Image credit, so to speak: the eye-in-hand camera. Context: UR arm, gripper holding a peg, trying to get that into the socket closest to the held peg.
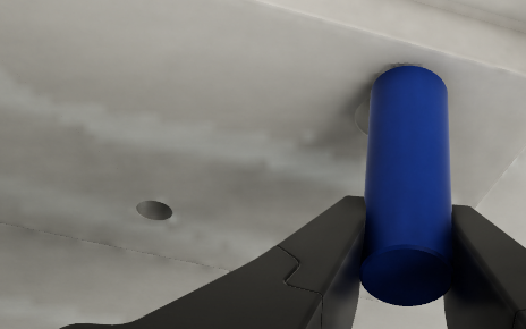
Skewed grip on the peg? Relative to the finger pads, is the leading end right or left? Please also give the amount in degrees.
1 degree left
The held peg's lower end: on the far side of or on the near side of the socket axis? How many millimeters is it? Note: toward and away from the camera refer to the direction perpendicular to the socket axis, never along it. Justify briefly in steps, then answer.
Leading end at (409, 94), socket at (393, 118)
Gap along the axis ≈ 2.3 mm
Pushed straight in, it lands at (409, 86)
Its miss has a component of 32.8 px to the near side
Scale that way ≈ 3.0 px/mm
Offset = 32.8 / 3.0 = 10.9 mm
=> 10.9 mm to the near side
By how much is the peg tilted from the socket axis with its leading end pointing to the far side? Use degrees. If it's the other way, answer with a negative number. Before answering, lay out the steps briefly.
If it were straight, the peg would be seen about 50° from end-on
It's seen about 39° from end-on
Its back end leans 50 - 39 = 11° to the near side, so its leading end points to the far side
=> 11
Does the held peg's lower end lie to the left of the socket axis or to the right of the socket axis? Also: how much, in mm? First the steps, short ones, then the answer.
Leading end at (409, 94), socket at (393, 118)
Gap along the axis ≈ 2.3 mm
Pushed straight in, it lands at (409, 86)
Its miss has a component of 14.6 px right
Scale that way ≈ 4.66 px/mm
Offset = 14.6 / 4.66 = 3.1 mm
=> 3.1 mm right
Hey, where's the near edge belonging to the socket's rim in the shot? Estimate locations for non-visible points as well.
(394, 93)
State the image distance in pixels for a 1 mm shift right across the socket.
4.6
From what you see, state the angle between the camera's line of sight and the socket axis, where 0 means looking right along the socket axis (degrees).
51
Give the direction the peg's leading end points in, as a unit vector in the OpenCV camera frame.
[0.05, -0.66, 0.75]
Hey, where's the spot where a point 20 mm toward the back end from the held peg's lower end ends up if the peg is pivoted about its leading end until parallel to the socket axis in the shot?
(407, 172)
